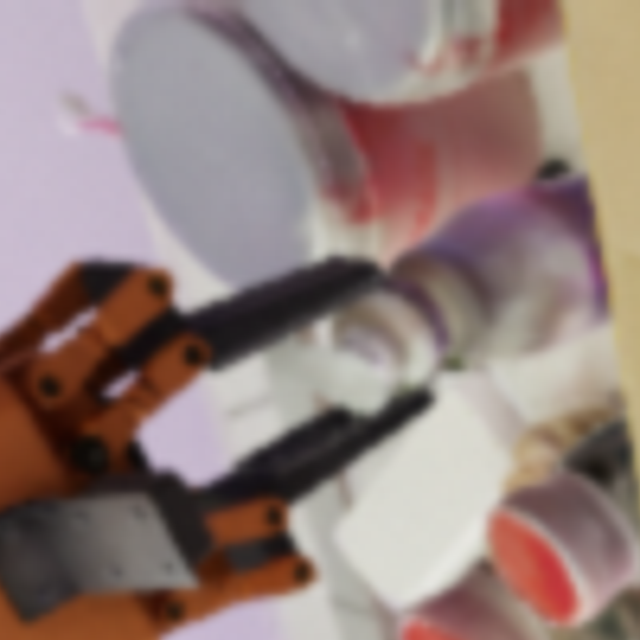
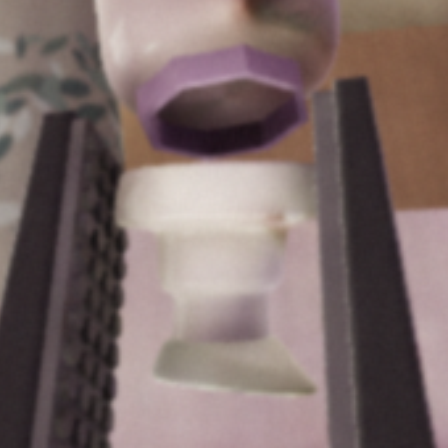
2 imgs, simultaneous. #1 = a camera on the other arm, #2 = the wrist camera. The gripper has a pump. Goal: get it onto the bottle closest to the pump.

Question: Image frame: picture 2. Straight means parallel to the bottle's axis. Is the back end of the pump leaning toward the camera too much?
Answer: No
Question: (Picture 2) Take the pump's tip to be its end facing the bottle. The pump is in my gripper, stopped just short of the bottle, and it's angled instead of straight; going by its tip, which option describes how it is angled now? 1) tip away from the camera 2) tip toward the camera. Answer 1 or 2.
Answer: 2
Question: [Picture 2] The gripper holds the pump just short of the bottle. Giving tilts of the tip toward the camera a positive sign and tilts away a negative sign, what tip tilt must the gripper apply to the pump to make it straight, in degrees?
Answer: -20°
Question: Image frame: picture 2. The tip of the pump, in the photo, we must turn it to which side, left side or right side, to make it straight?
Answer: left
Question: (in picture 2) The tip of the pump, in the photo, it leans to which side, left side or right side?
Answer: right
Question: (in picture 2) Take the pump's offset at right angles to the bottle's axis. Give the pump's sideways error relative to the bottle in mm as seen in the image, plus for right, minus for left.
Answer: -0.7 mm
